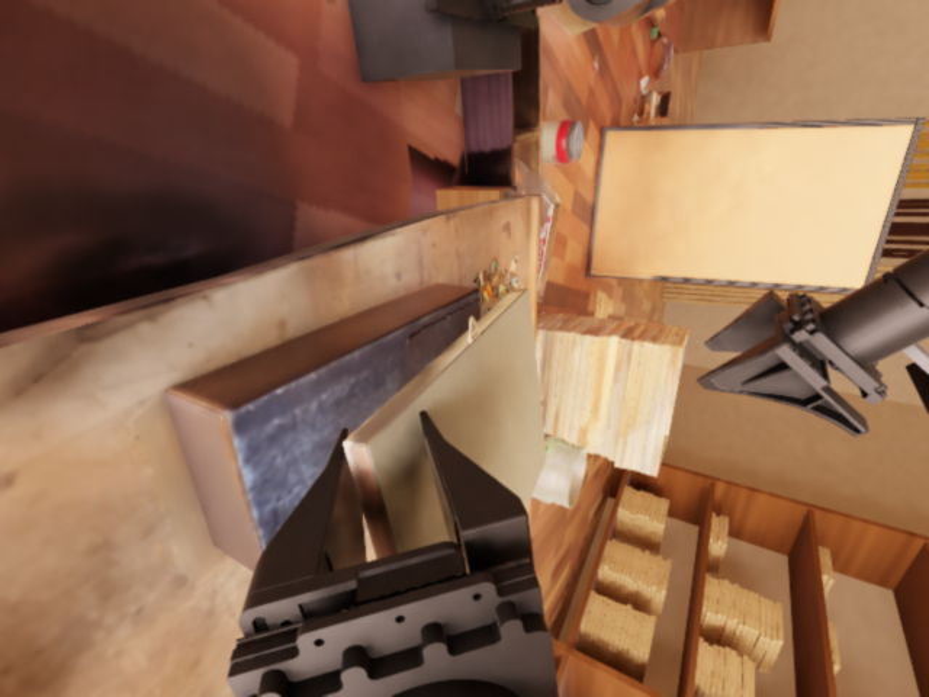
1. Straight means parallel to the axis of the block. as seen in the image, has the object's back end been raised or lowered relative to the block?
it's been raised.
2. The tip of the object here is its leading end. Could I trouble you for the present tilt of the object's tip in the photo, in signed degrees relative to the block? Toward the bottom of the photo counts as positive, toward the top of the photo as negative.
+10°
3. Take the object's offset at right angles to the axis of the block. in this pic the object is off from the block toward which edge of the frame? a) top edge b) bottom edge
b
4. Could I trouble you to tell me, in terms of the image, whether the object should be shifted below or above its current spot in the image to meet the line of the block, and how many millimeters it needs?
Above, 19.2 mm
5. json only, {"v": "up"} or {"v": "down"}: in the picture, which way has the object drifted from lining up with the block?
{"v": "down"}
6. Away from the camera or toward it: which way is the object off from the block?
away
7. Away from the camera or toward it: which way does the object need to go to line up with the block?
toward
